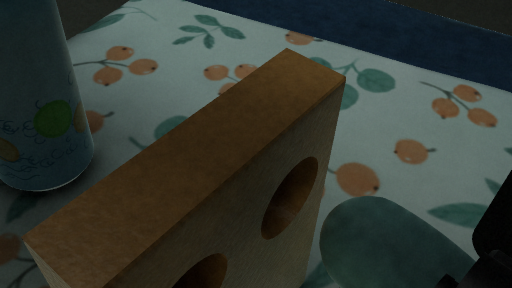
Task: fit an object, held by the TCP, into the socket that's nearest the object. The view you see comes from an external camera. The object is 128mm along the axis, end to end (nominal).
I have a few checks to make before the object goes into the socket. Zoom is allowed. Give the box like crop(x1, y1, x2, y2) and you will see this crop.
crop(190, 8, 470, 288)
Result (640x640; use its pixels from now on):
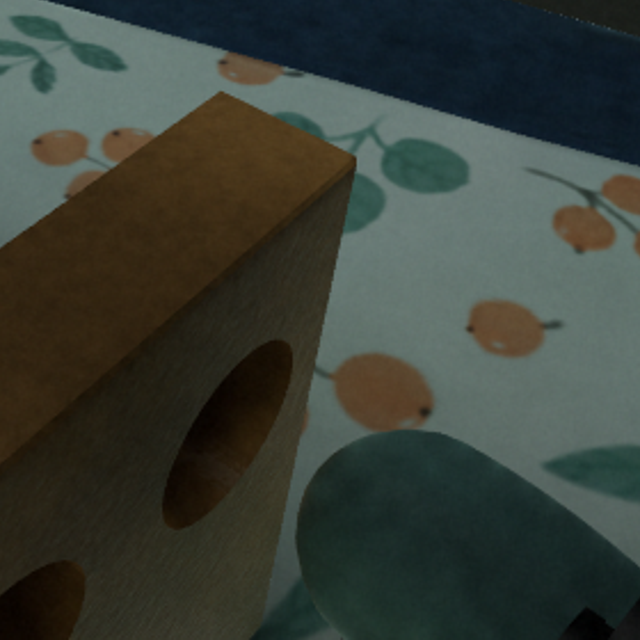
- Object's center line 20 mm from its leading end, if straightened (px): [442, 558]
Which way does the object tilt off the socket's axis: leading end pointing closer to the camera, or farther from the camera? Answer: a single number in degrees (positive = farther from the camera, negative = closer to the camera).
6.3
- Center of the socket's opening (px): [230, 436]
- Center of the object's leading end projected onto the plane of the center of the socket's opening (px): [235, 424]
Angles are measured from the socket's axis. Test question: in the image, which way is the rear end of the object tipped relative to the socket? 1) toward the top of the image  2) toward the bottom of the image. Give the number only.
2
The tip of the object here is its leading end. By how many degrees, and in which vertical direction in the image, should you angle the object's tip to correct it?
3.1° down
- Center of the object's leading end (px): [318, 477]
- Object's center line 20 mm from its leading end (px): [436, 563]
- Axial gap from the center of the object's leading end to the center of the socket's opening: 15 mm
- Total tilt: 7.0 degrees
